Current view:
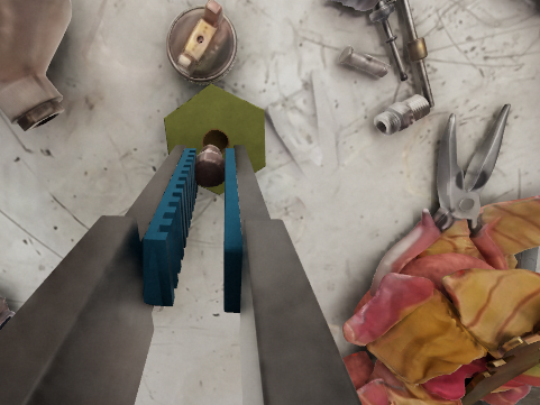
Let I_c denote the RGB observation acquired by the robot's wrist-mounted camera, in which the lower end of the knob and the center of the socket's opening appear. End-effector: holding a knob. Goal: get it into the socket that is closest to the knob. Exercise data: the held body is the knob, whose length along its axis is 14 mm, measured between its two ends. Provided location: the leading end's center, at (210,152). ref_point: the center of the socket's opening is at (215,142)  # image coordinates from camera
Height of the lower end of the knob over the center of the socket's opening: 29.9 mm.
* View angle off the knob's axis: 31 degrees
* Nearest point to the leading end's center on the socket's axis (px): (214,157)
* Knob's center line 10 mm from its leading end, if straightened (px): (209,159)
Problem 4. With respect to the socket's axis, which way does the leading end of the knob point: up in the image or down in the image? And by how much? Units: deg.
18 degrees up
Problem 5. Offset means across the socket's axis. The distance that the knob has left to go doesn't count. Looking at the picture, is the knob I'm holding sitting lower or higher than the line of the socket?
higher
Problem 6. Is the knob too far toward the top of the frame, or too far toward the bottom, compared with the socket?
Too far toward the top
